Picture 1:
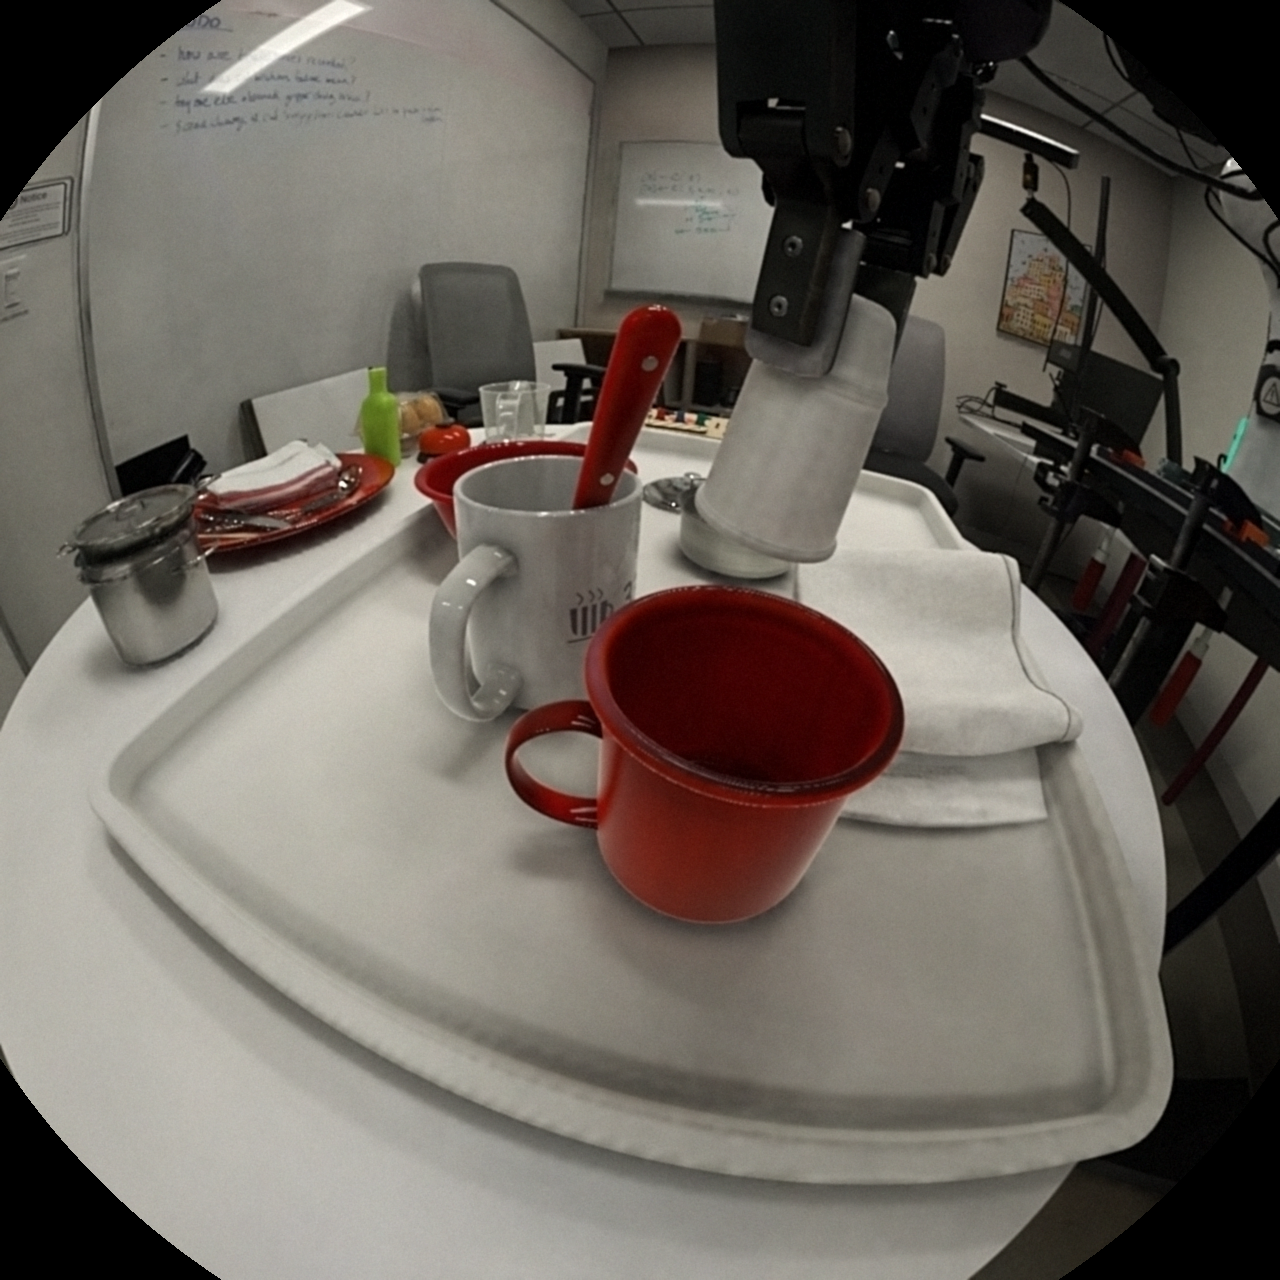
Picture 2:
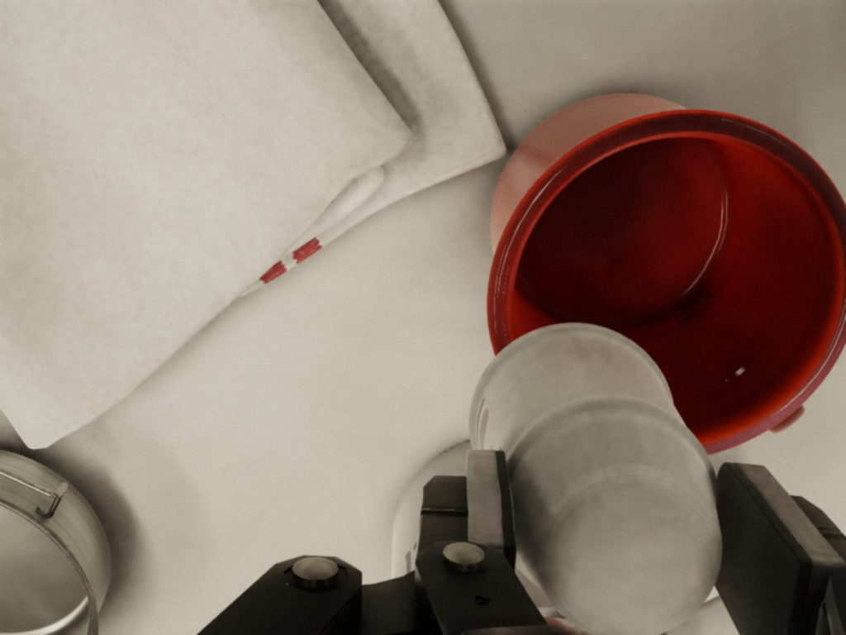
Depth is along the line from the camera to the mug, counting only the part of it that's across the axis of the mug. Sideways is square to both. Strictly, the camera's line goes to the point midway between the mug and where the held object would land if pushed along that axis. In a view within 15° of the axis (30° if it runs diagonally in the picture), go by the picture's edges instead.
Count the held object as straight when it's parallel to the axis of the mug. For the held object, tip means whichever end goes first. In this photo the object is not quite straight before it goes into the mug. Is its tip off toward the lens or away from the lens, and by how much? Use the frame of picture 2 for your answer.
Away from the lens, 9°
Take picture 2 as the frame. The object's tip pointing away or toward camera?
away
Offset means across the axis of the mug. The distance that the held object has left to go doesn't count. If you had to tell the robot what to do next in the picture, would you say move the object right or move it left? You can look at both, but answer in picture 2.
I'd say move it right.
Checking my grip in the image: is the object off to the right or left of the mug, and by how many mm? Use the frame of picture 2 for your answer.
Left, 34 mm
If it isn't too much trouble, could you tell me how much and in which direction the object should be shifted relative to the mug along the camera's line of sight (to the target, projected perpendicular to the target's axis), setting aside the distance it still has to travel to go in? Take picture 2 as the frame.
2 mm toward the camera
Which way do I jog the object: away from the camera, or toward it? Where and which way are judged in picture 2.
toward
